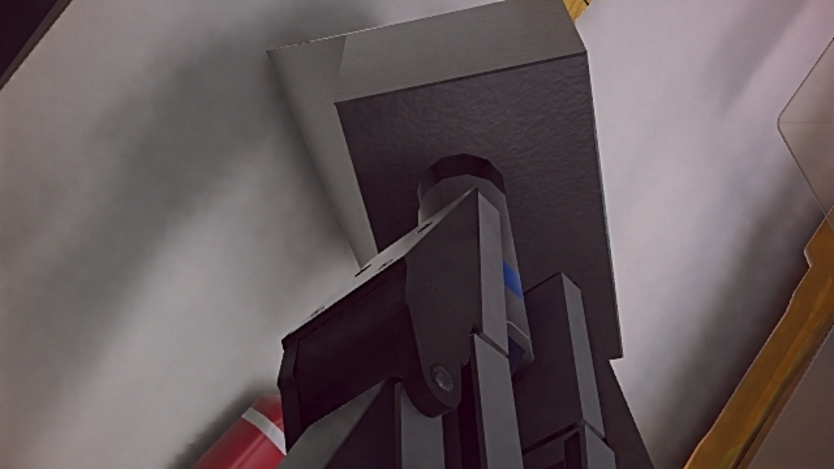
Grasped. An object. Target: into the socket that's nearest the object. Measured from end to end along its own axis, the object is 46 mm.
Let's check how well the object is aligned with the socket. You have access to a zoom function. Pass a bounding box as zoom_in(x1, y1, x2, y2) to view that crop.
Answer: zoom_in(360, 70, 580, 290)
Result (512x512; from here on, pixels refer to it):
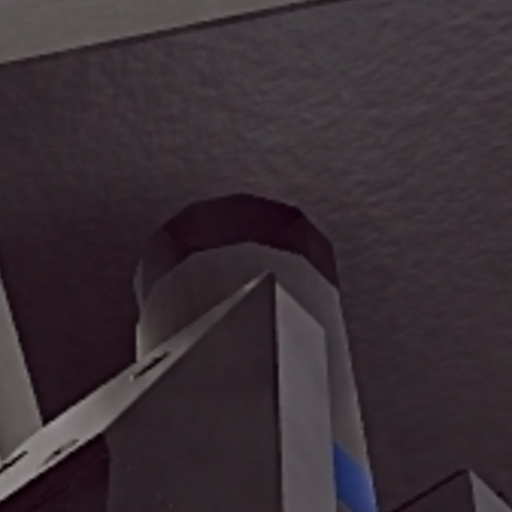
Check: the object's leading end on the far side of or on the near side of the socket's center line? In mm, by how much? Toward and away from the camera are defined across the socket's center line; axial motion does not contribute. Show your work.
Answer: Leading end at (241, 330), socket at (236, 285)
Gap along the axis ≈ 12.9 mm
Pushed straight in, it lands at (235, 263)
Its miss has a component of 21.8 px to the near side
Scale that way ≈ 8.82 px/mm
Offset = 21.8 / 8.82 = 2.5 mm
Answer: 2.5 mm to the near side
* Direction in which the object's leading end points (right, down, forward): [-0.01, -0.58, 0.82]
